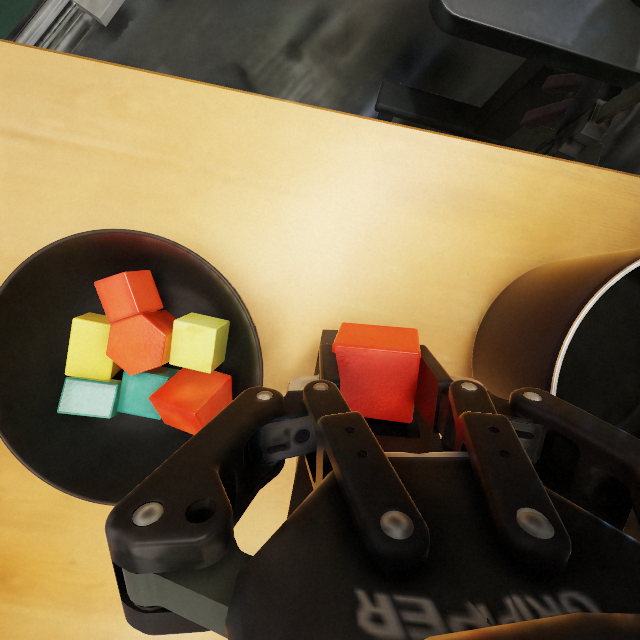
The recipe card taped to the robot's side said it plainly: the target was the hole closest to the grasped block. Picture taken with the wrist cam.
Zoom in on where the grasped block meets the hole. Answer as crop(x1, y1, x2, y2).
crop(290, 300, 460, 470)
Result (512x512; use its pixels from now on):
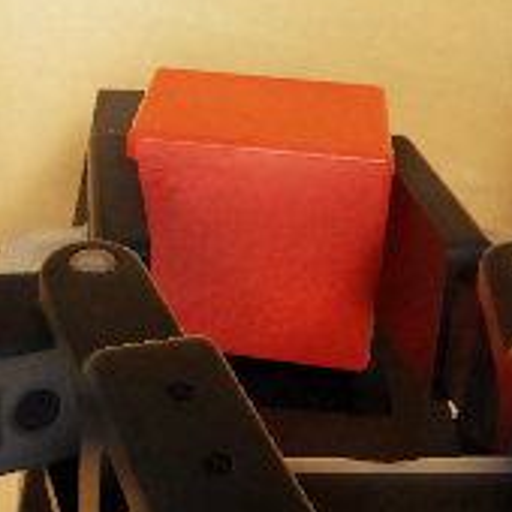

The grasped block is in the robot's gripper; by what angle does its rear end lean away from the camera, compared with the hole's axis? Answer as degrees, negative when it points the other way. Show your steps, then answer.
If it were straight, the grasped block would be seen about 51° from end-on
It's seen about 55° from end-on
Its rear end leans 55 - 51 = 4° further from the camera, so its leading end points nearer to the camera
Final answer: 4

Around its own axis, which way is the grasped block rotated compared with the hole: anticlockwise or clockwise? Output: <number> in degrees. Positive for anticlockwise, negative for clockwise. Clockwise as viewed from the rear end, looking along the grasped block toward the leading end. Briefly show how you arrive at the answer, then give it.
Across its leading end, its midline runs from (135, 294) to (365, 324)
Matched to the hole, that would run from (134, 302) to (364, 316)
So it's rolled about 7° clockwise
Final answer: -7

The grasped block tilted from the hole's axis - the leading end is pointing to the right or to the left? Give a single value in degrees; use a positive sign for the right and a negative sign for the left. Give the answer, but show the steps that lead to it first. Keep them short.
Leading end at (248, 309)
30 mm back along its center line: (261, 139)
If it were straight, that would be at (263, 146)
The difference has a component of 2.8 px to the left
At about 6.9 px/mm, that's 2.8 / 6.9 = 0.4 mm
Its rear end leans asin(0.4 / 30) = 1° that way, so its leading end points to the right
Final answer: 1

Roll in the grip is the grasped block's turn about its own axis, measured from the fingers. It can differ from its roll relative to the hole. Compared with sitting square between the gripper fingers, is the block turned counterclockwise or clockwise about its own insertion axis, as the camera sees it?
Clockwise

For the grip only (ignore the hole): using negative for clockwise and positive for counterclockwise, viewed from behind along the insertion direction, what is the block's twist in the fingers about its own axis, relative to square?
-13°
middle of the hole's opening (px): (246, 336)

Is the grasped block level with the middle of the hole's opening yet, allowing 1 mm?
no
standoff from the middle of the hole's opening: 4.9 mm
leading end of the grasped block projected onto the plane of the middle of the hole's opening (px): (246, 333)
